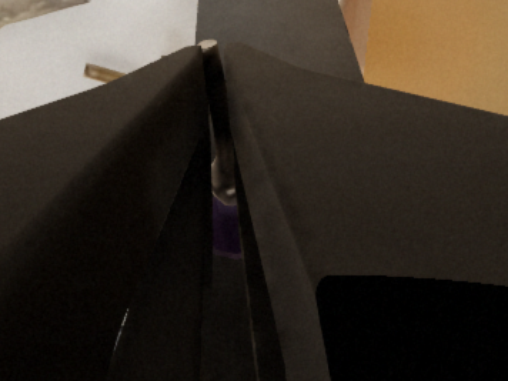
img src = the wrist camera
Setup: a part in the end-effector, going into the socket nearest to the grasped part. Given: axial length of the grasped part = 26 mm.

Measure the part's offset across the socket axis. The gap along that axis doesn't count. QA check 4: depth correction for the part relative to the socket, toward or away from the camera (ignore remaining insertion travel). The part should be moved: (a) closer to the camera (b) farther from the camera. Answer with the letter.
a
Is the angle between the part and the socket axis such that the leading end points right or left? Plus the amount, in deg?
0°
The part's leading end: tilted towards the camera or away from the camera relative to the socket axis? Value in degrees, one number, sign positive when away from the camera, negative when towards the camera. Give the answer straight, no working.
-15
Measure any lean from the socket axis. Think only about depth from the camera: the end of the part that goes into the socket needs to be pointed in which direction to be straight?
Away from the camera
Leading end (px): (232, 197)
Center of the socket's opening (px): (236, 222)
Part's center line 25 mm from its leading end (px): (205, 53)
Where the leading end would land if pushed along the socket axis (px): (234, 211)
